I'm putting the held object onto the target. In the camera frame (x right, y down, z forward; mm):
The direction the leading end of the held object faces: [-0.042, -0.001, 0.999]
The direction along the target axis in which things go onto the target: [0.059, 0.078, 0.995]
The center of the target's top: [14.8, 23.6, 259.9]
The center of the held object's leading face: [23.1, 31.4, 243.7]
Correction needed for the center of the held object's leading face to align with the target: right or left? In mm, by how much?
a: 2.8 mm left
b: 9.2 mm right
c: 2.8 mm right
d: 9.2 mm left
d

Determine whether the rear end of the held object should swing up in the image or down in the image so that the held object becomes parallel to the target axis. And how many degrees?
Up, 5°

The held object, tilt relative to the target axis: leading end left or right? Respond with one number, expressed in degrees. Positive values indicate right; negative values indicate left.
-6

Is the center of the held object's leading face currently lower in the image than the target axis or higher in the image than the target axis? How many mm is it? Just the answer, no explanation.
Lower, 9.1 mm
